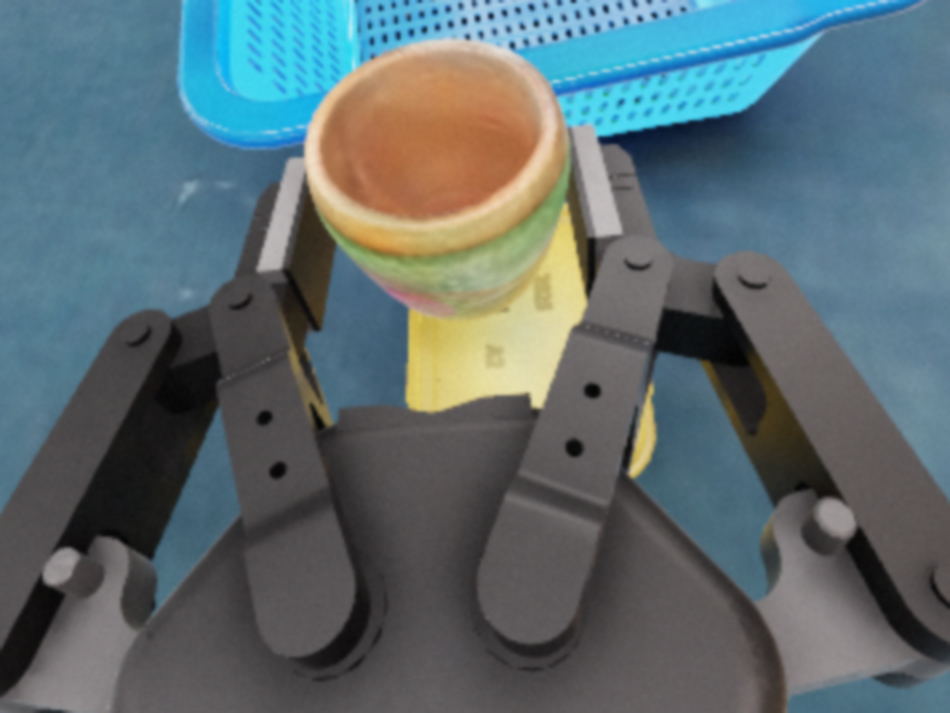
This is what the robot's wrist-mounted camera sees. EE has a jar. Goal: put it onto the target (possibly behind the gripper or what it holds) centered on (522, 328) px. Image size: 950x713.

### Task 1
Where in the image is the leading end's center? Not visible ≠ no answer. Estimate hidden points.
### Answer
(463, 251)
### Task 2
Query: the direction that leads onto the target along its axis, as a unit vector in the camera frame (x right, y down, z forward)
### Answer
[0.14, 0.45, 0.88]
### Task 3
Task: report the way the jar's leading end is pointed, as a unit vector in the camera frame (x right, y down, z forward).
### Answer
[0.14, 0.58, 0.80]
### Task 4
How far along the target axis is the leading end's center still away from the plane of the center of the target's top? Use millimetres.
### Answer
Hard to tell from this far: roughly 22 to 43 mm. A closer look would help.
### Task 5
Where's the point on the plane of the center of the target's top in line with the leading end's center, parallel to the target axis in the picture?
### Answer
(476, 287)
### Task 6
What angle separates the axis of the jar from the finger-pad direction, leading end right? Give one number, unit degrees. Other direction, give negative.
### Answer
0.8
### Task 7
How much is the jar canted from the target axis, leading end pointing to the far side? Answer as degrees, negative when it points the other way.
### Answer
-8.2
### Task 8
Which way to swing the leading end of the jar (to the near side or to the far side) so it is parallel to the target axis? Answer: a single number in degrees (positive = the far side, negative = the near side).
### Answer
8.2
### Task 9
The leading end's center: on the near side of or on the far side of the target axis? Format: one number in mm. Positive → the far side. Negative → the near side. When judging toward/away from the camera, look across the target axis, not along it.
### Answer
17.3
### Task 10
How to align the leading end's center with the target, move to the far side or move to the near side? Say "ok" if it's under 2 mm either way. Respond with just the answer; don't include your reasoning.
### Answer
near side
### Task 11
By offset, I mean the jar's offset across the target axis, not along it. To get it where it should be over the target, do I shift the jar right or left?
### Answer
right
